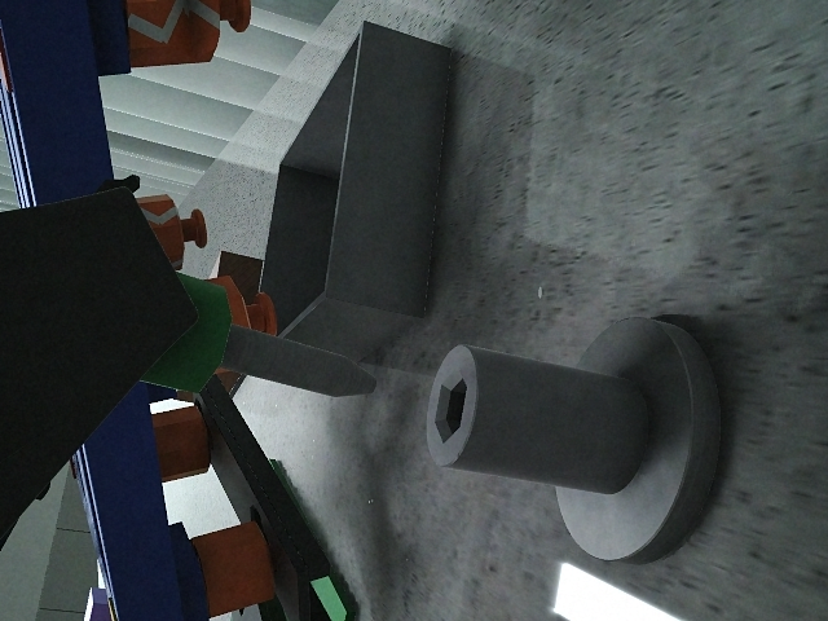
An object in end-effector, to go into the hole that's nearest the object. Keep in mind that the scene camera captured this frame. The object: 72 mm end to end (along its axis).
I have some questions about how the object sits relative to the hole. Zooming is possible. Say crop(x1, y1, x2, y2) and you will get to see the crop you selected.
crop(140, 201, 560, 621)
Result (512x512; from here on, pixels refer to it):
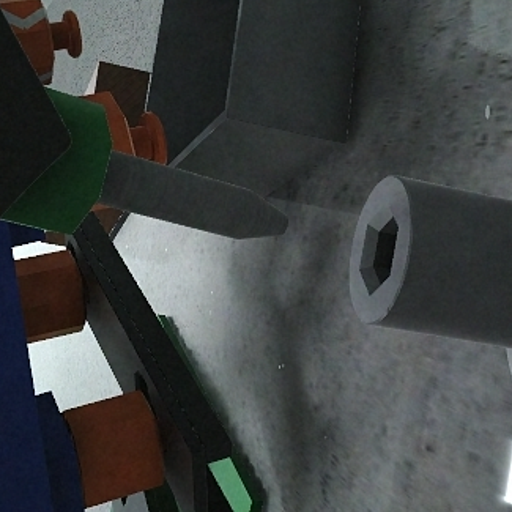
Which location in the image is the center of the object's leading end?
[282, 225]
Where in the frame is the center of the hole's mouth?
[378, 249]
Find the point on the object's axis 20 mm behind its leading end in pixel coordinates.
[160, 191]
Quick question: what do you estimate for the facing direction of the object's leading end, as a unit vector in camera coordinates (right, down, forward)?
[0.76, 0.26, 0.60]
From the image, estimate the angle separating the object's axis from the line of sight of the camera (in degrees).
54
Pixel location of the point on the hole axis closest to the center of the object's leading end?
[278, 230]
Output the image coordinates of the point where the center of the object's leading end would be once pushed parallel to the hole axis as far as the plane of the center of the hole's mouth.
[383, 244]
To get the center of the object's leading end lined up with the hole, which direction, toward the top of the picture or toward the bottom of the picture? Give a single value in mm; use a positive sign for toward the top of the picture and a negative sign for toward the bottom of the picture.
-1
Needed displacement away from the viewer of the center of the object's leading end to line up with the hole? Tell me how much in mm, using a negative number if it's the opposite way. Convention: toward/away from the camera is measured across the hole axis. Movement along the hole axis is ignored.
+2
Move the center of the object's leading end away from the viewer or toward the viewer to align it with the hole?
Away
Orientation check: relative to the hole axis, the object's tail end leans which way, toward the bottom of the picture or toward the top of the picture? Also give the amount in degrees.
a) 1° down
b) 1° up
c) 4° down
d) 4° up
d
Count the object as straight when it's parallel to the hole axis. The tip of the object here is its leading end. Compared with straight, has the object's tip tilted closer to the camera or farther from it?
Farther from the camera.
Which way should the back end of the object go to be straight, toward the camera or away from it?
Away from the camera, by 18°.
